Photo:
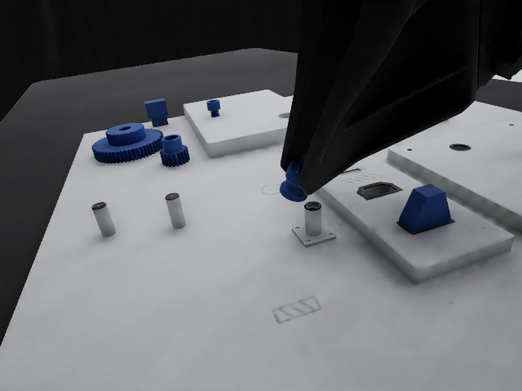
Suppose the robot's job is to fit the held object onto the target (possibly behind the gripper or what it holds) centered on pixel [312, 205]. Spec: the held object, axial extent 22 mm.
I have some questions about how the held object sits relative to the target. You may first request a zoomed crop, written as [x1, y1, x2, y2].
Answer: [250, 140, 350, 240]
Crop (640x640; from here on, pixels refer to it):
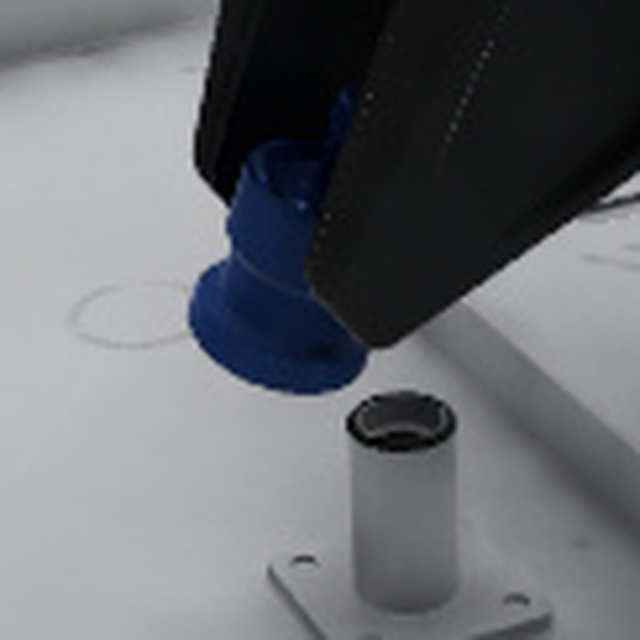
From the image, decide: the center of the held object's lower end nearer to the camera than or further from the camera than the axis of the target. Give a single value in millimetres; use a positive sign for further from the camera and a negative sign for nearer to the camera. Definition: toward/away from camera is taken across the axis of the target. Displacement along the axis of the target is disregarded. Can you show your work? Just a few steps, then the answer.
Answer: Leading end at (274, 340), target at (401, 417)
Gap along the axis ≈ 5.4 mm
Pushed straight on, it lands at (278, 401)
Its miss has a component of 21.6 px further from the camera
Scale that way ≈ 6.58 px/mm
Offset = 21.6 / 6.58 = 3.3 mm
Answer: +3.3
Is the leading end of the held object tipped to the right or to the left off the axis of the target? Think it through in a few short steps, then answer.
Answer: Leading end at (274, 340)
10 mm back along its center line: (313, 235)
If it were straight, that would be at (267, 224)
The difference has a component of 46.3 px to the right
At about 13.54 px/mm, that's 46.3 / 13.54 = 3.4 mm
Its upper end leans asin(3.4 / 10) = 20° that way, so its leading end points to the left
Answer: Left
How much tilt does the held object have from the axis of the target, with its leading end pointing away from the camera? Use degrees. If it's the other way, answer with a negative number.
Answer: +6
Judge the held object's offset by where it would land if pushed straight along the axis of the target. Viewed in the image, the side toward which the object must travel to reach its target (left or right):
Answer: Right
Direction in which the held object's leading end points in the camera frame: [-0.24, 0.79, 0.57]
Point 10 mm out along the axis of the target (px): (397, 302)
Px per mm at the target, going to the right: 13.3
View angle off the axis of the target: 59°
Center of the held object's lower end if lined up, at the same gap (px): (399, 356)
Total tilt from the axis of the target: 21°
